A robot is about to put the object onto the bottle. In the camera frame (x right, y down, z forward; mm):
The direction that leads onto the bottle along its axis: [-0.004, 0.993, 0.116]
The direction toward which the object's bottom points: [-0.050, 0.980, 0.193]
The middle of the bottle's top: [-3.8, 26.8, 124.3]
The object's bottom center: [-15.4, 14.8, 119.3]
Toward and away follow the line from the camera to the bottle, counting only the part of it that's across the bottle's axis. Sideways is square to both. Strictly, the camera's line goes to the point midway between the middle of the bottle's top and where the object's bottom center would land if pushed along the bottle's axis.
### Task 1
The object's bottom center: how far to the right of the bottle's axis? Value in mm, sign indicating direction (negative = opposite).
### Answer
-12
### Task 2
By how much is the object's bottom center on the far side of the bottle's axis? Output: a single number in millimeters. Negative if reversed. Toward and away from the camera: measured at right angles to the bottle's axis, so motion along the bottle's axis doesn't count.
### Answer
-3
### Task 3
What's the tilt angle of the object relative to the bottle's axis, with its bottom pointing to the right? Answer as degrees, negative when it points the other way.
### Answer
-2.3
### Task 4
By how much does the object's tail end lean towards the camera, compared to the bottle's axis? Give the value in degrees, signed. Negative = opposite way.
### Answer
4.6
